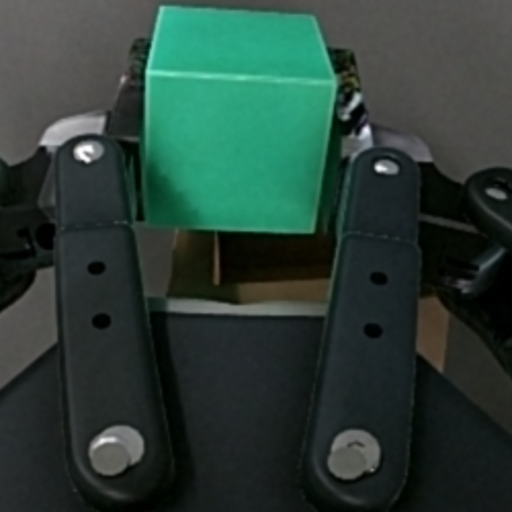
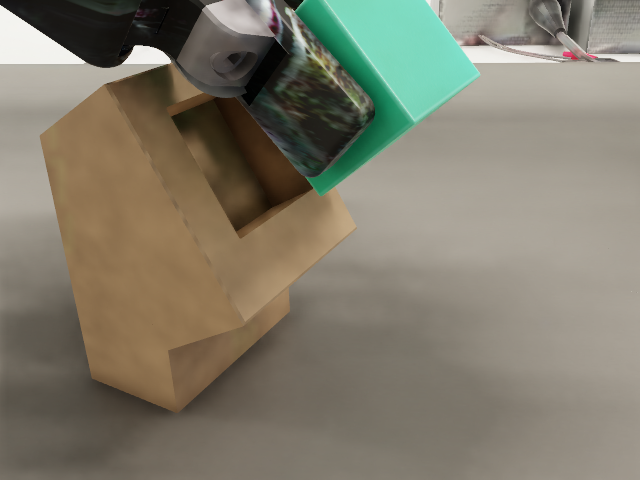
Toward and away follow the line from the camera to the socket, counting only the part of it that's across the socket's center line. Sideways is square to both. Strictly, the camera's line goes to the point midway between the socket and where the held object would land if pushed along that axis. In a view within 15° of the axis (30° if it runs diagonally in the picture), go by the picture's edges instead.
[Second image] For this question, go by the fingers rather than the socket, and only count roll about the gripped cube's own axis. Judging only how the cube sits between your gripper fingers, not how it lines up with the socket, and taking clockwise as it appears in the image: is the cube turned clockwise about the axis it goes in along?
No

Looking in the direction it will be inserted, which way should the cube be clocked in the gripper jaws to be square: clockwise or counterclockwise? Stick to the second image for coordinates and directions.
Clockwise

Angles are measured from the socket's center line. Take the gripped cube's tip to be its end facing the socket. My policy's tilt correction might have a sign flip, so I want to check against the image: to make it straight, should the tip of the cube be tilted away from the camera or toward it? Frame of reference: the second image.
The tip should be tilted toward the camera.

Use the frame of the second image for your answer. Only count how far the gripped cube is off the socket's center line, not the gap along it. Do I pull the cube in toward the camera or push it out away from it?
Pull it in toward the camera, 14 mm.

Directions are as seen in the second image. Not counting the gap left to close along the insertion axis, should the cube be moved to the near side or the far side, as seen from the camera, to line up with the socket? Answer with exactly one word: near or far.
near

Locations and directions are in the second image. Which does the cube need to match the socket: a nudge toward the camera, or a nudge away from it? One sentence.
It needs a nudge toward the camera.

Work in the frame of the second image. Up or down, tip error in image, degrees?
Down 11°
